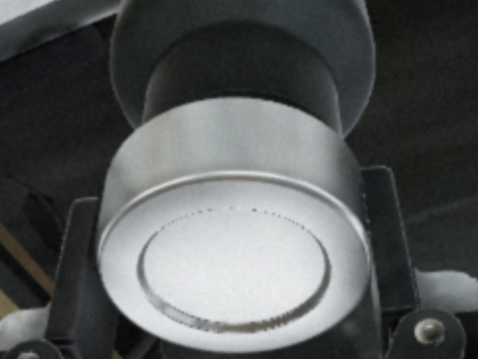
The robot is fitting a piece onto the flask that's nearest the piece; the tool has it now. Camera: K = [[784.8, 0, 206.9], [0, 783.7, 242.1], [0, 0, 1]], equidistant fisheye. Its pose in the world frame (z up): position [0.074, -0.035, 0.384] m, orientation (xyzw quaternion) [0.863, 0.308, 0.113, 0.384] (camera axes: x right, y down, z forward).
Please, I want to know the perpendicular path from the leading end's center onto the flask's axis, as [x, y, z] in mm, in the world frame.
[2.3, -1.1, 0.0]
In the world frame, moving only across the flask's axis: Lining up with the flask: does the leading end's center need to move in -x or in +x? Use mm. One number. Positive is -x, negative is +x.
-2.3
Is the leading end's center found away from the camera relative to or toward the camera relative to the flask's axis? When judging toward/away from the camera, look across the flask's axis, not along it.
toward
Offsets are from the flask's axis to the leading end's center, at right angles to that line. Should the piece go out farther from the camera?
Yes
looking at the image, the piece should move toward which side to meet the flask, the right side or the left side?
the right side
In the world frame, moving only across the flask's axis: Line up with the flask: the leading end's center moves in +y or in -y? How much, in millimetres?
-y, 1.1 mm
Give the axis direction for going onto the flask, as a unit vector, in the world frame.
[0.00, 0.00, -1.00]
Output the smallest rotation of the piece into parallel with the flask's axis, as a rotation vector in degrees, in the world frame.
[0, -1, 0]
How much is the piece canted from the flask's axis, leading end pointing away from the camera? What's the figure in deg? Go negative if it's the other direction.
-1
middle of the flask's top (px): (240, 175)
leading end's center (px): (235, 199)
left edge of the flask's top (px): (134, 173)
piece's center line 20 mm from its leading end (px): (234, 269)
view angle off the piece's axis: 45°
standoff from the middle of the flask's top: 10.5 mm
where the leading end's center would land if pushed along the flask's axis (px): (236, 167)
